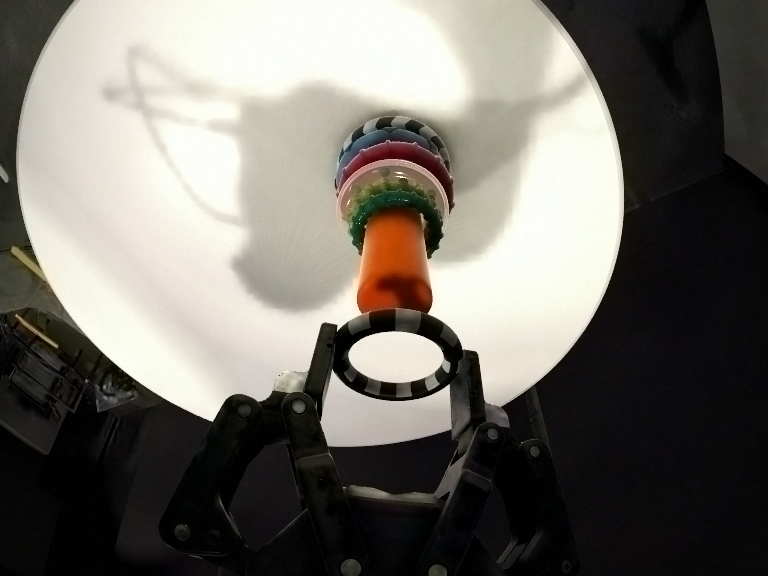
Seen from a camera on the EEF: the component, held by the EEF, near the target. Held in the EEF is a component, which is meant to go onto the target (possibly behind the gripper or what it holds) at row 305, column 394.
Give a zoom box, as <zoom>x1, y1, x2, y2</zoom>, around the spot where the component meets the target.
<zoom>310, 260, 500, 450</zoom>
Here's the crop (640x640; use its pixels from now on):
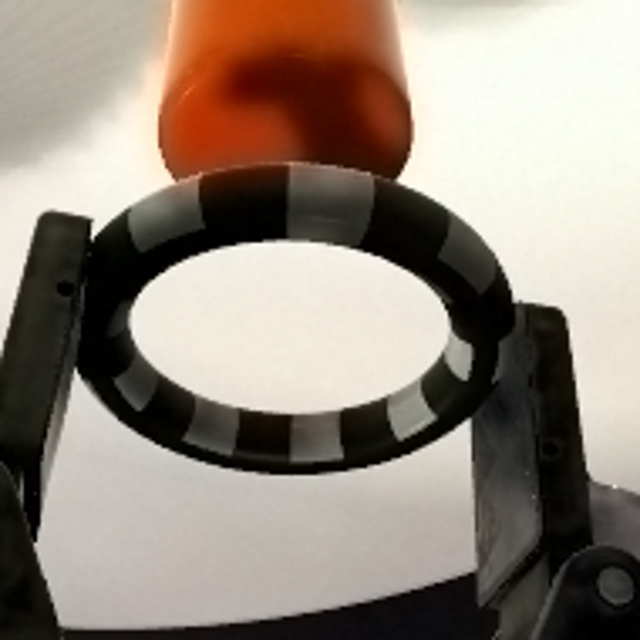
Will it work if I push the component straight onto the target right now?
Yes. It's lined up and straight, so slide it straight on.
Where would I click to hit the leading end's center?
(289, 309)
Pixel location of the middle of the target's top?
(285, 151)
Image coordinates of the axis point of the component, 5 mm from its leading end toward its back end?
(289, 338)
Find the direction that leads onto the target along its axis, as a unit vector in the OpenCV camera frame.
[0.02, -0.66, 0.75]
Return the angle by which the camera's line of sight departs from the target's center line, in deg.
44
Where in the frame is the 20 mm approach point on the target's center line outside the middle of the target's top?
(285, 248)
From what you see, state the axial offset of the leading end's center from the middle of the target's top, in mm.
33
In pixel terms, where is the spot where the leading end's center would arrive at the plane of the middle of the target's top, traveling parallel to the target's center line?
(289, 142)
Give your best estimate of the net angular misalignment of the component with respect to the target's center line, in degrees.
2
